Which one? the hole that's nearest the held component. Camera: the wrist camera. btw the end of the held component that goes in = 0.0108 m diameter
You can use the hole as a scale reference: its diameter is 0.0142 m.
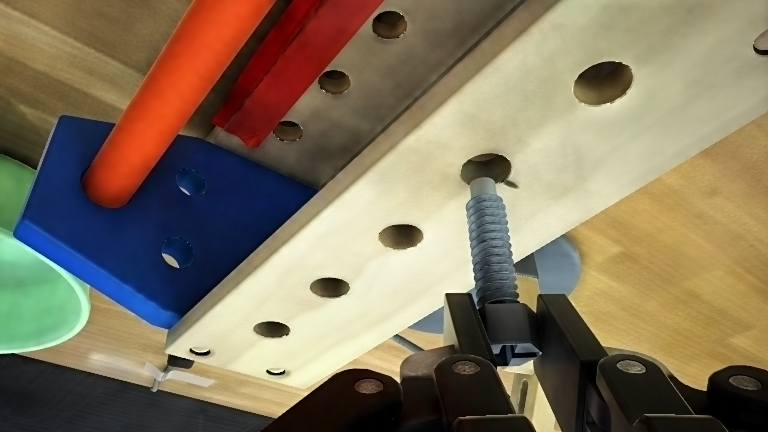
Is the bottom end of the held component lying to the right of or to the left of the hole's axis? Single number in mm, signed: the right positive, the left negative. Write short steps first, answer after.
Leading end at [482, 183], hole at [486, 170]
Gap along the axis ≈ 2.6 mm
Pushed straight in, it lands at [481, 176]
Its miss has a component of 5.8 px to the left
Scale that way ≈ 3.53 px/mm
Offset = 5.8 / 3.53 = 1.6 mm
Answer: -1.6

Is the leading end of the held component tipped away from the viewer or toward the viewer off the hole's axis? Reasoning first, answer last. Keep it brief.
If it were straight, the held component would be seen about 51° from end-on
It's seen about 57° from end-on
Its back end leans 57 - 51 = 6° away from the viewer, so its leading end points toward the viewer
Answer: Toward

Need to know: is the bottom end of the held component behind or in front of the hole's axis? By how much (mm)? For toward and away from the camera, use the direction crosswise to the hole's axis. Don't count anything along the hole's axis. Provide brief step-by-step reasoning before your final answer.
Leading end at [482, 183], hole at [486, 170]
Gap along the axis ≈ 2.6 mm
Pushed straight in, it lands at [481, 176]
Its miss has a component of 4.6 px away from the viewer
Scale that way ≈ 2.23 px/mm
Offset = 4.6 / 2.23 = 2.1 mm
Answer: 2.1 mm behind
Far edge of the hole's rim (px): [488, 186]
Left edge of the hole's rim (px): [460, 174]
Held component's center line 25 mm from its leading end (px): [492, 261]
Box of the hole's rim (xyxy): [461, 154, 511, 187]
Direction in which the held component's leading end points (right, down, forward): [-0.03, -0.85, 0.52]
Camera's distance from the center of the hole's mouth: 19.3 cm
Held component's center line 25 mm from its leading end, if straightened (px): [493, 256]
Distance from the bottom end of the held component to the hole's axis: 2.7 mm
